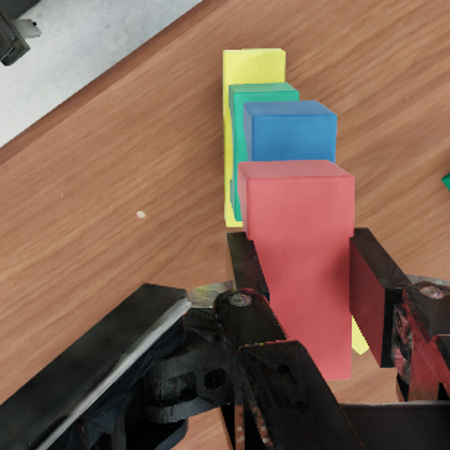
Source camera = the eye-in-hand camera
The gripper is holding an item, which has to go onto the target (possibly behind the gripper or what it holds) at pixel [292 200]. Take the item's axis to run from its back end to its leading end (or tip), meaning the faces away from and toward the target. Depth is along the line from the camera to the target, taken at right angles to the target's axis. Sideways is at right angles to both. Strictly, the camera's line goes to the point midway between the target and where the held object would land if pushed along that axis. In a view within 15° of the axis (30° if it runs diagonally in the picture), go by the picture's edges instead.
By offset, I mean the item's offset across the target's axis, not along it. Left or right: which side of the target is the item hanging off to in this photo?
left
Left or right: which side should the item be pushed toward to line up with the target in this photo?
right
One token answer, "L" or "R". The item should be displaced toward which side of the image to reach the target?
R
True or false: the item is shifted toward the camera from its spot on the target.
False
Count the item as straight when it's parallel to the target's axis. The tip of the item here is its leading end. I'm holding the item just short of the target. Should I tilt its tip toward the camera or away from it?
Toward the camera.
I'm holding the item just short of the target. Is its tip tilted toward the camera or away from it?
Away from the camera.
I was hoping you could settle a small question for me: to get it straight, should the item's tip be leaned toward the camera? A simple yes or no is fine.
Yes
